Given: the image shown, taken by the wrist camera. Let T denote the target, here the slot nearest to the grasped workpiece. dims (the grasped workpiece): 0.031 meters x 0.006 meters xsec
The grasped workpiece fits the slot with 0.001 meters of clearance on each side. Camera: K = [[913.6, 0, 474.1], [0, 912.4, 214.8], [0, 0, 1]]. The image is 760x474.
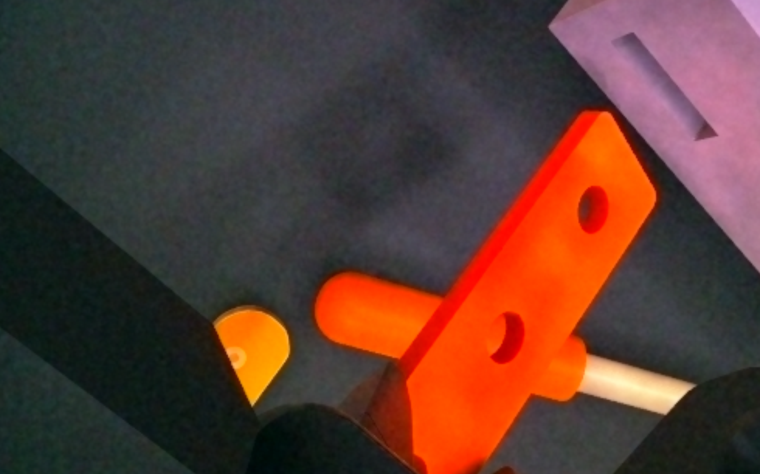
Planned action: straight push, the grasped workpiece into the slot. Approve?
No. Roll the grasped workpiece 17° counterclockwise, as seen from its tail end. Move the grasped workpiece 10.1 mm toward the camera. Then guide it straight in.

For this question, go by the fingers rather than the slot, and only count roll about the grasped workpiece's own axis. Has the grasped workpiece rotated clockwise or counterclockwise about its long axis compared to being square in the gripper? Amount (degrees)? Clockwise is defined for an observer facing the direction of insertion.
clockwise, 18°
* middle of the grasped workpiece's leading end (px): (624, 152)
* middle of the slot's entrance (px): (664, 88)
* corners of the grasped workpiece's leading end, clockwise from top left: (588, 106), (609, 107), (658, 196), (638, 193)
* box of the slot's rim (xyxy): [609, 31, 718, 141]
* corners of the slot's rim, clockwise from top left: (609, 41), (633, 31), (718, 135), (693, 141)
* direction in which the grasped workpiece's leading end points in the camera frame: [0.56, -0.73, 0.39]
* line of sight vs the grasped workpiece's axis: 58°
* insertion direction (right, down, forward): [0.54, -0.74, 0.41]
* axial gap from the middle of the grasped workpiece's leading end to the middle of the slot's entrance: 13.9 mm
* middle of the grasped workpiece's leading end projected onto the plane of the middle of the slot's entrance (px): (651, 111)
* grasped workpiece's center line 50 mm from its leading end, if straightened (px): (514, 319)
